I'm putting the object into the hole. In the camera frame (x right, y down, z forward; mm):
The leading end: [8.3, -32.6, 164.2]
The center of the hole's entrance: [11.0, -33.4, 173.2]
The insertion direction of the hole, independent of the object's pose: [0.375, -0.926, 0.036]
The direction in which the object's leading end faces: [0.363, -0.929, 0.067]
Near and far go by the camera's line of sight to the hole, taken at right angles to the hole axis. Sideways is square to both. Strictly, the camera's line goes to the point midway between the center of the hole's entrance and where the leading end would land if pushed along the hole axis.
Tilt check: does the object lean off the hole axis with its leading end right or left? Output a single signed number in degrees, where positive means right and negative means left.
-0.7

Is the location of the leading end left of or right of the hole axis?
Left

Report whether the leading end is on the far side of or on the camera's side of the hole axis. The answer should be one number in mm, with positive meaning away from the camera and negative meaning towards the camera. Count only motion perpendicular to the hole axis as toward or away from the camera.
-9

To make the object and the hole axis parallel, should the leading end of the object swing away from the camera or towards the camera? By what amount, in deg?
Towards, 1.8°
